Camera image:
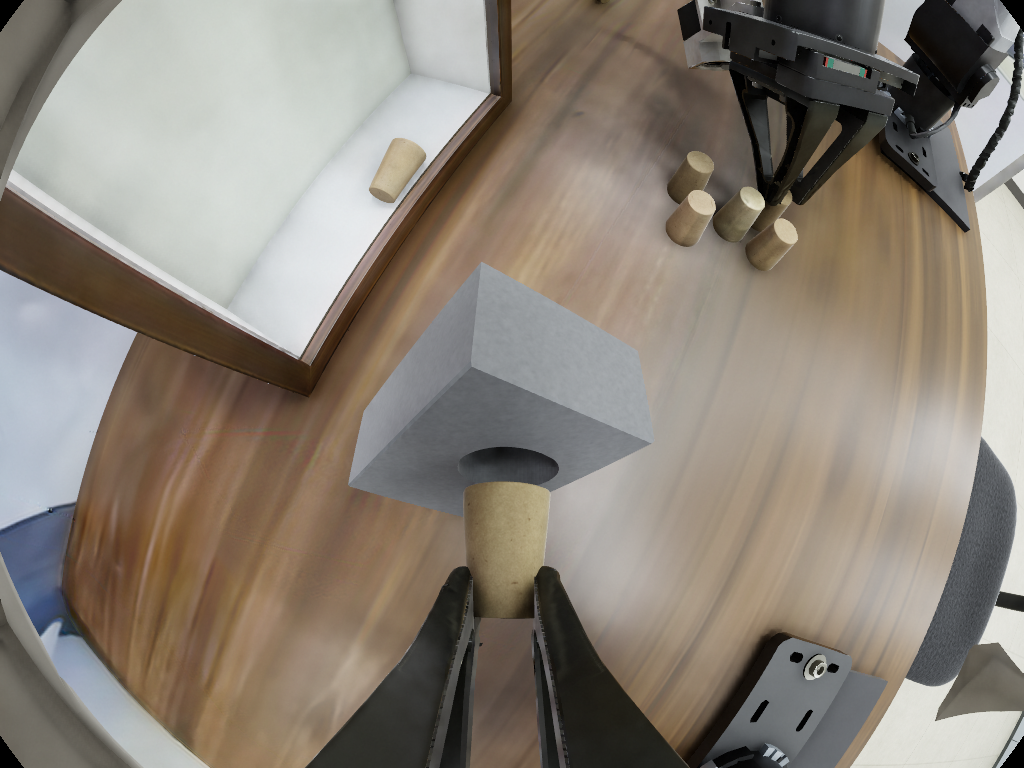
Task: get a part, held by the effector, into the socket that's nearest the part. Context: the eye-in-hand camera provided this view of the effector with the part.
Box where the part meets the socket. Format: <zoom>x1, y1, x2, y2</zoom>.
<zoom>380, 400, 630, 650</zoom>
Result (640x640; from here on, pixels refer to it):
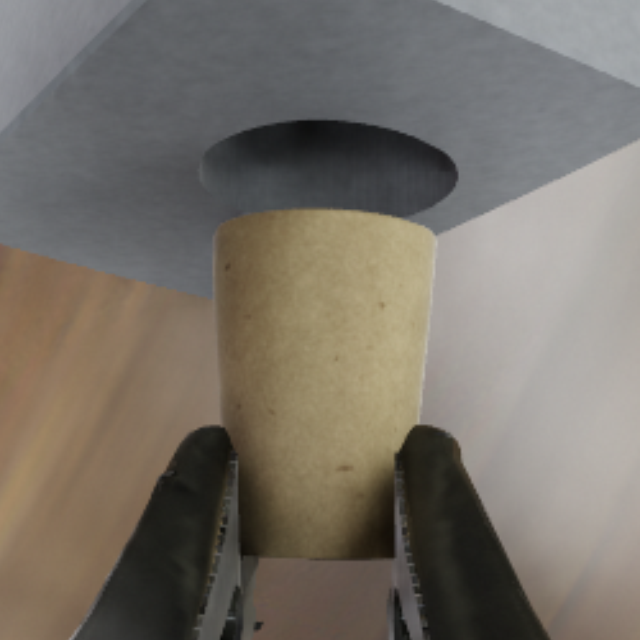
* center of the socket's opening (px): (327, 178)
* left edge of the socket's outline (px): (197, 174)
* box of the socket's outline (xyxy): [198, 120, 457, 226]
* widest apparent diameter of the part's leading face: 222 px
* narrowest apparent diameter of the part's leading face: 57 px
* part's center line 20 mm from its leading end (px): (319, 445)
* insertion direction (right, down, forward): [0.02, -0.81, 0.58]

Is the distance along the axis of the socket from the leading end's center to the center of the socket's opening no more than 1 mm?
no
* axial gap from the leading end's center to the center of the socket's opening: 8 mm
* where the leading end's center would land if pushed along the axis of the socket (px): (326, 166)

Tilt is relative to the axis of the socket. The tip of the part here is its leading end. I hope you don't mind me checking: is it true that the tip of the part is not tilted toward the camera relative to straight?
No

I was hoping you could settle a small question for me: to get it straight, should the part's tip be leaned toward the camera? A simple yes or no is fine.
No

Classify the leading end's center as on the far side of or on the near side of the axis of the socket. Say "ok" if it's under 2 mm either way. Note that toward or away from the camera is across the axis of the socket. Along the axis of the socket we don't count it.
near side

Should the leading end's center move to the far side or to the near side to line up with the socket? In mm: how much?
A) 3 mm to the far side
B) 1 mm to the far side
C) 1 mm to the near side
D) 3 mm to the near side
A
